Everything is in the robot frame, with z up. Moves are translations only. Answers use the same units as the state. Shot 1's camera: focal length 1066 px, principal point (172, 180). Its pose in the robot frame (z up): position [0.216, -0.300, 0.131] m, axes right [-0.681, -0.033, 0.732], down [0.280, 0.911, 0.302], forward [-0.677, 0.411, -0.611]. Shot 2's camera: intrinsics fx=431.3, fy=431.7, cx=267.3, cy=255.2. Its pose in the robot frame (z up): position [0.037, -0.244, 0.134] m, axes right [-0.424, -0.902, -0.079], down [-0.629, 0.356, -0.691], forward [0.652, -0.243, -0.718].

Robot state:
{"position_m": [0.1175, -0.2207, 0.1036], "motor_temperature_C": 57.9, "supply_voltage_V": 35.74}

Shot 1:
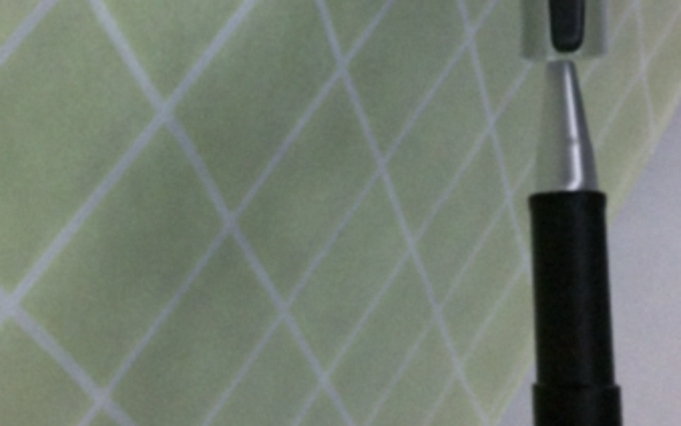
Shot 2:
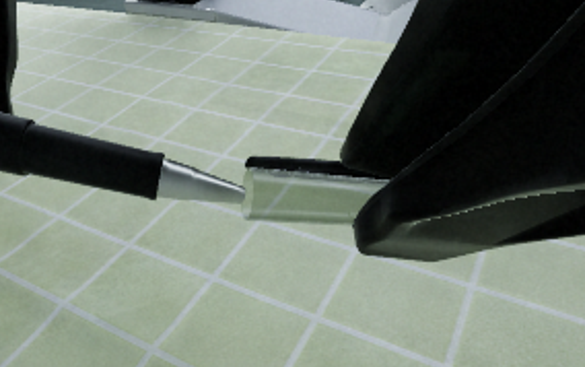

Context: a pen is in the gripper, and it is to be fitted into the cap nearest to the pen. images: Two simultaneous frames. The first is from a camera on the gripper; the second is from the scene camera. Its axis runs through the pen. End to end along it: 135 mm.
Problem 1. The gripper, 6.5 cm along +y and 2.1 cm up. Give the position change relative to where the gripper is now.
[0.0000, 0.0650, 0.0210]
